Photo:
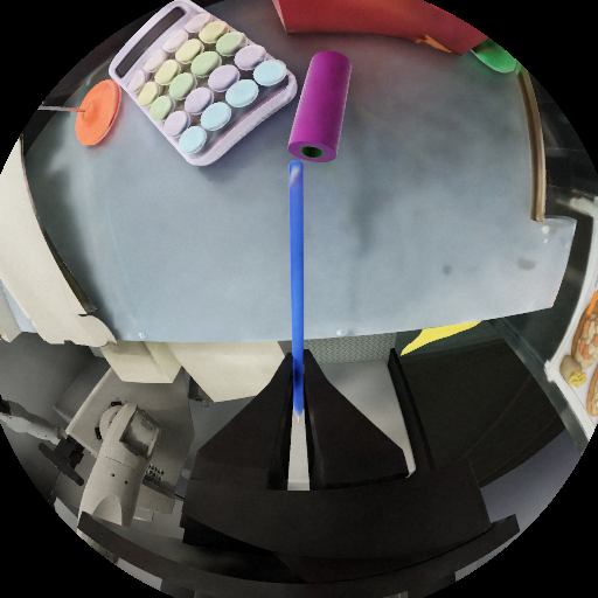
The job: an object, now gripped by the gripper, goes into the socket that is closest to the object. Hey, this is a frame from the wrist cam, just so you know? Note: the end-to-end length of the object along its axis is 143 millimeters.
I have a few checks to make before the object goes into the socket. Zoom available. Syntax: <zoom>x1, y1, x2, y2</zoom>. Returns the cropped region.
<zoom>250, 100, 370, 220</zoom>
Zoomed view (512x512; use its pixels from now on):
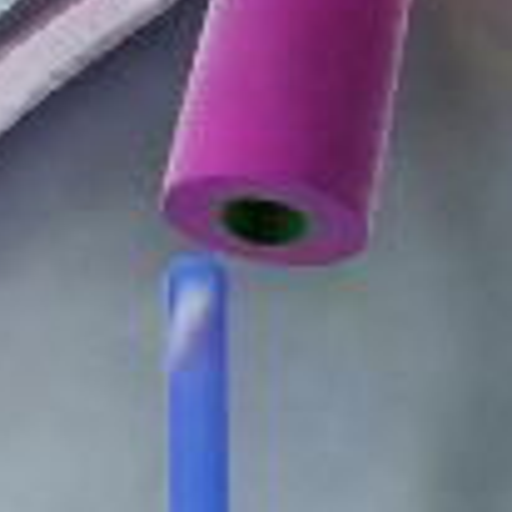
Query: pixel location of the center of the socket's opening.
(264, 223)
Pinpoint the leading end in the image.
(196, 258)
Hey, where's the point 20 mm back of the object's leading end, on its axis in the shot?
(198, 461)
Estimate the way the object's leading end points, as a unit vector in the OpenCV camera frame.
[-0.01, -0.94, -0.35]
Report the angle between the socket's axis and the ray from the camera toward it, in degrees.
64°
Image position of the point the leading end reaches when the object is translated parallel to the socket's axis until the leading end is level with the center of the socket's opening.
(209, 199)
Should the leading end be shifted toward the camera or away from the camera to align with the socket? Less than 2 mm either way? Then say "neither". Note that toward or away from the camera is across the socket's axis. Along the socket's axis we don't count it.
away
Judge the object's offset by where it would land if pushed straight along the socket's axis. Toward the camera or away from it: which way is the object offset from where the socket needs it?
Toward
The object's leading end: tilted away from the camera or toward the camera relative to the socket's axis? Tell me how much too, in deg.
toward, 8°
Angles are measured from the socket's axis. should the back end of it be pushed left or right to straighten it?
left
